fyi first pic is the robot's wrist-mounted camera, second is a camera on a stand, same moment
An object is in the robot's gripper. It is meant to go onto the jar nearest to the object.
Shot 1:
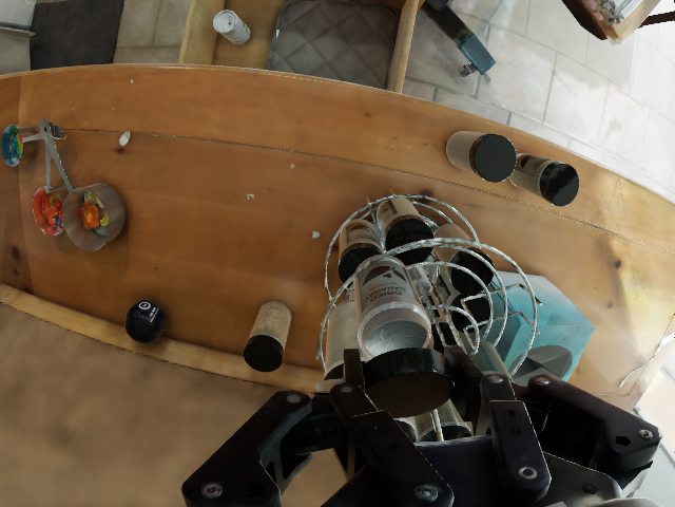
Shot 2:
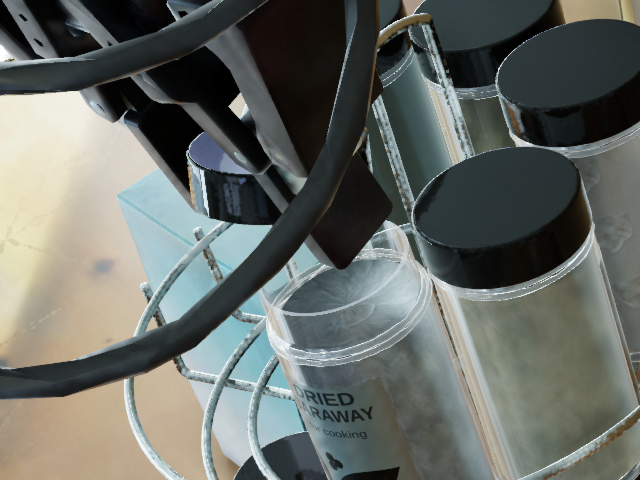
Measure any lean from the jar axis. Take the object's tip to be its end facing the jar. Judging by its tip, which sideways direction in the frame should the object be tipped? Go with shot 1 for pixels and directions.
Left
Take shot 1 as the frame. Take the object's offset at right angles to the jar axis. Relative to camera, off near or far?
Near
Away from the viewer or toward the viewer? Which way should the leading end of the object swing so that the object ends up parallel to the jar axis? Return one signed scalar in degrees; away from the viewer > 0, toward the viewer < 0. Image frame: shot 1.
16
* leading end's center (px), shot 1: (403, 375)
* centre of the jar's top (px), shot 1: (398, 349)
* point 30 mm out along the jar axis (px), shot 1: (407, 386)
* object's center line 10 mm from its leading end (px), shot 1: (406, 393)
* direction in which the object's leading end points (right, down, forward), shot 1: [-0.01, -0.61, 0.79]
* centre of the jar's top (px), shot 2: (332, 264)
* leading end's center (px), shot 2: (282, 189)
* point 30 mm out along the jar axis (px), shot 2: (295, 168)
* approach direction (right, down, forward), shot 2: [0.30, 0.79, 0.54]
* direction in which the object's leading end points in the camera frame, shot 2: [0.10, 0.91, 0.39]
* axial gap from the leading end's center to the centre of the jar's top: 29.1 mm
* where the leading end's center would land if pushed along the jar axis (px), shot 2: (318, 282)
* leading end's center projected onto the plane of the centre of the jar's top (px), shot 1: (395, 339)
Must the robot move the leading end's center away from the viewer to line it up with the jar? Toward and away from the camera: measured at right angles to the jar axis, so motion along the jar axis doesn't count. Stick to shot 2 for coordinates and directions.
yes
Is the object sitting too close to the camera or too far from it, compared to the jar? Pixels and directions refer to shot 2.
Too close
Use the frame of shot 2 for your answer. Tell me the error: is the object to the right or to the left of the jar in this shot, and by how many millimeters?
To the left, 4.8 millimeters
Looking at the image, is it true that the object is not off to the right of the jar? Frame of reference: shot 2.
Yes
